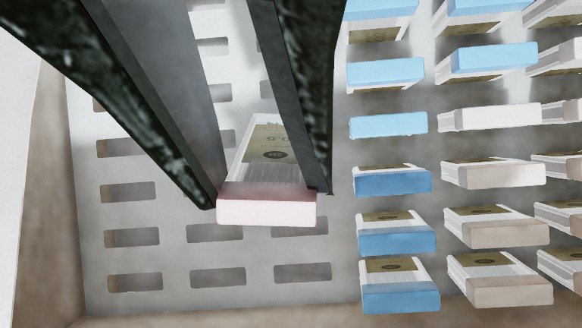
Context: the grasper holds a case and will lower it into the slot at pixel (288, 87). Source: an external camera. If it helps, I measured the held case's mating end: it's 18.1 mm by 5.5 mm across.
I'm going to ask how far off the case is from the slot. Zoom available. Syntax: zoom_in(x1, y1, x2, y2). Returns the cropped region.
zoom_in(200, 50, 370, 220)
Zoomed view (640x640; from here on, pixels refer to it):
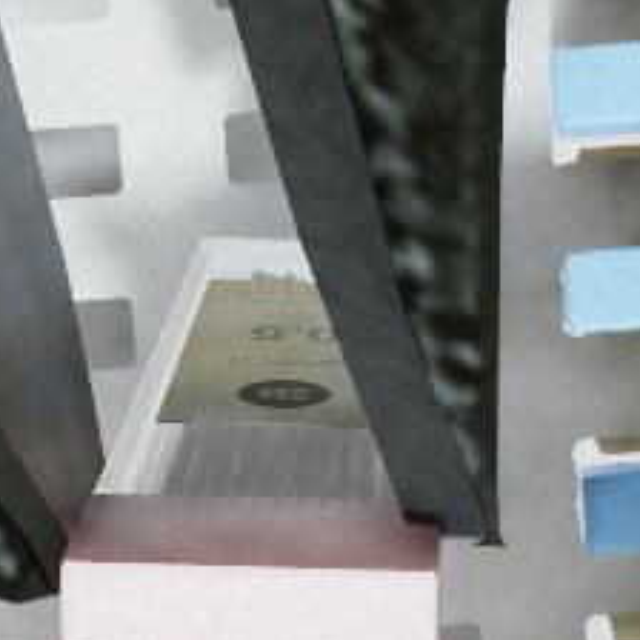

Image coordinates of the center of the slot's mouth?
(334, 140)

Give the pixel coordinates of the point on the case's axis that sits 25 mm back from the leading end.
(300, 355)

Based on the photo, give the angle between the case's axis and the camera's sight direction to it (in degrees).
13.2

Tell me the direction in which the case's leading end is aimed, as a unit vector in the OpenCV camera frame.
[0.03, -0.29, 0.96]

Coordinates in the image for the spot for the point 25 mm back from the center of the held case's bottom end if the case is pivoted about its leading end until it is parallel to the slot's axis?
(282, 260)

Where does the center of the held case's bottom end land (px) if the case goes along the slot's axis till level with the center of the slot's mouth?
(324, 274)

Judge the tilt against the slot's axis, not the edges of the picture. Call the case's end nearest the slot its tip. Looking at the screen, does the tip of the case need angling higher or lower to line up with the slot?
Lower

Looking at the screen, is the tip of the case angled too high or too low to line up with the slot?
Too high

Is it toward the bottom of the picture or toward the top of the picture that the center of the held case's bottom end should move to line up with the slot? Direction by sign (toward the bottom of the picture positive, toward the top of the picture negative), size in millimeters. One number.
-10.7

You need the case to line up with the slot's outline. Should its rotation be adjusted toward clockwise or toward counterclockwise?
It should be adjusted toward counterclockwise.

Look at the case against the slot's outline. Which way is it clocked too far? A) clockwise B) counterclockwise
A

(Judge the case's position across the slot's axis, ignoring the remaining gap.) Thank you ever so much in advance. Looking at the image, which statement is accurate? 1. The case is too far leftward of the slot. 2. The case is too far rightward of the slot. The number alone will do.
1

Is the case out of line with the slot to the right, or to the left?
left

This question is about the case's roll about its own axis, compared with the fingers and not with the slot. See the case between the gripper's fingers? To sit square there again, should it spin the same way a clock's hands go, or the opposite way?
It should spin the opposite way to a clock's hands, by 12.2°.

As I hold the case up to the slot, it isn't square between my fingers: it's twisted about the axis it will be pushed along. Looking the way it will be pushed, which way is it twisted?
Clockwise
